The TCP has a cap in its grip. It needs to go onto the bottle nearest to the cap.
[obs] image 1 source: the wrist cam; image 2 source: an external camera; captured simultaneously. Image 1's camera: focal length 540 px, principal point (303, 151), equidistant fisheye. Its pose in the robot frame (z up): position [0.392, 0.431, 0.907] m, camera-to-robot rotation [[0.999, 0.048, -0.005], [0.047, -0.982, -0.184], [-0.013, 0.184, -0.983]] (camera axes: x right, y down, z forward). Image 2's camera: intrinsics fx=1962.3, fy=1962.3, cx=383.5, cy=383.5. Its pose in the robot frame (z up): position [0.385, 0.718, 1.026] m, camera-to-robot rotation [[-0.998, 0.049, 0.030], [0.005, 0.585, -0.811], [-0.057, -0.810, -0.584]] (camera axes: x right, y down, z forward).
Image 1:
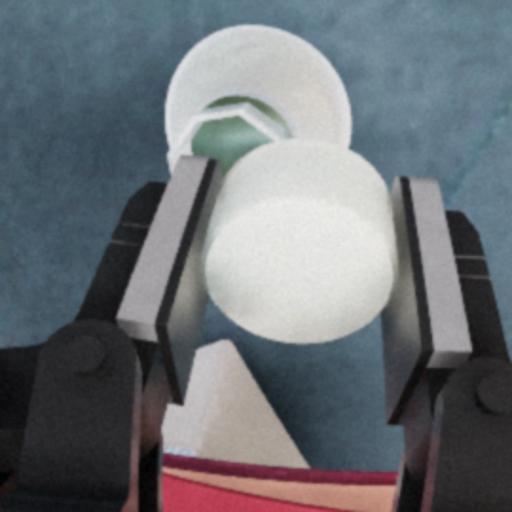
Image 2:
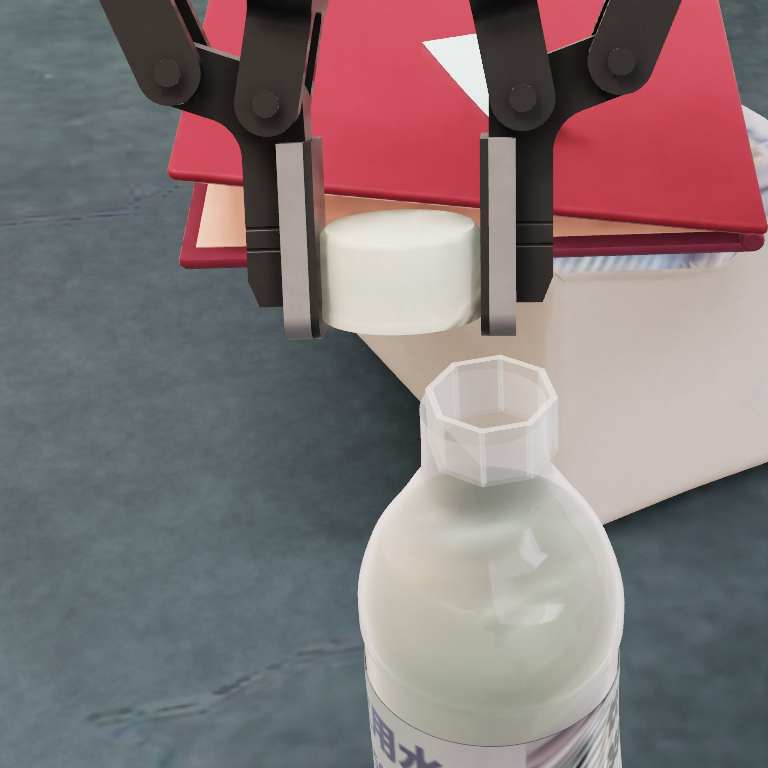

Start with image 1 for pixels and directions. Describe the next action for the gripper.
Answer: Tilt the cap's back end 18° toward the top of the picture, pivoting on its leading end. Shift the cap 16.2 mm to the left and 4.7 mm toward the top of the picture. Then slide it straight on.
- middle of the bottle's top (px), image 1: (226, 169)
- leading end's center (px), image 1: (303, 217)
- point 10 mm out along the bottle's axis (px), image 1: (218, 181)
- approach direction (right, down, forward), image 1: [0.01, -0.18, 0.98]
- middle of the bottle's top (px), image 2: (491, 392)
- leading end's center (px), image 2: (403, 311)
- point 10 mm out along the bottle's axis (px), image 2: (490, 351)
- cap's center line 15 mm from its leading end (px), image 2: (400, 236)
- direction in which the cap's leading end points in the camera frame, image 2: [0.04, 0.95, 0.31]
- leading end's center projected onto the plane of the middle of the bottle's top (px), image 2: (407, 385)
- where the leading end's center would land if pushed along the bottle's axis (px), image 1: (304, 192)
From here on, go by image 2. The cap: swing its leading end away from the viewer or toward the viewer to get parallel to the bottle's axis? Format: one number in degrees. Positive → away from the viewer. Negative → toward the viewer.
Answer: 18
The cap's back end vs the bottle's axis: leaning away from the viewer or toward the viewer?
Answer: away
